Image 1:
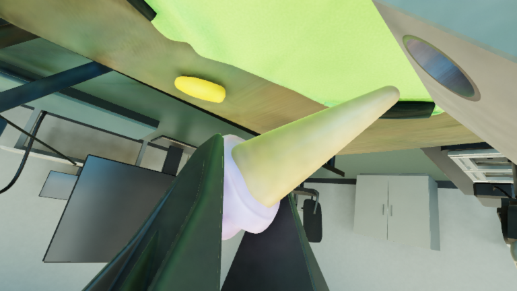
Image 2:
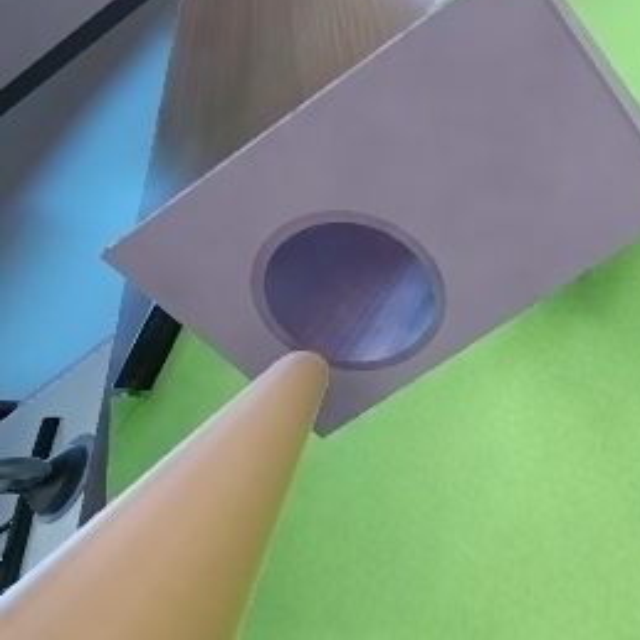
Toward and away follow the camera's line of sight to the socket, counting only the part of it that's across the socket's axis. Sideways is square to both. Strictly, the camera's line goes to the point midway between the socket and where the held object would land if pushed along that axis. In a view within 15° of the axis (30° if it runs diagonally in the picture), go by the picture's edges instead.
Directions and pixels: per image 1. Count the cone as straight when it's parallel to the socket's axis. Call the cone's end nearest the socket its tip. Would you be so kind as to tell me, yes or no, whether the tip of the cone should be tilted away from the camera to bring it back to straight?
No
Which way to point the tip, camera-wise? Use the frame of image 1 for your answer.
Toward the camera.
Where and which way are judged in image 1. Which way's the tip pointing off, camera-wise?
Away from the camera.
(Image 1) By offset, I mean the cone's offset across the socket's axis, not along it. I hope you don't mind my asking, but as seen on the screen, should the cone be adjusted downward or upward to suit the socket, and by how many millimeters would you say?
Downward, 2 mm
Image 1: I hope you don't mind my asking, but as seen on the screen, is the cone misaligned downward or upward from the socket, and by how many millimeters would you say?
Upward, 2 mm
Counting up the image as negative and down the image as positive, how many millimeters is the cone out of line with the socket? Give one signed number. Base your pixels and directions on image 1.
-2 mm
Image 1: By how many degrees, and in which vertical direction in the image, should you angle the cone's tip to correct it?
10° up
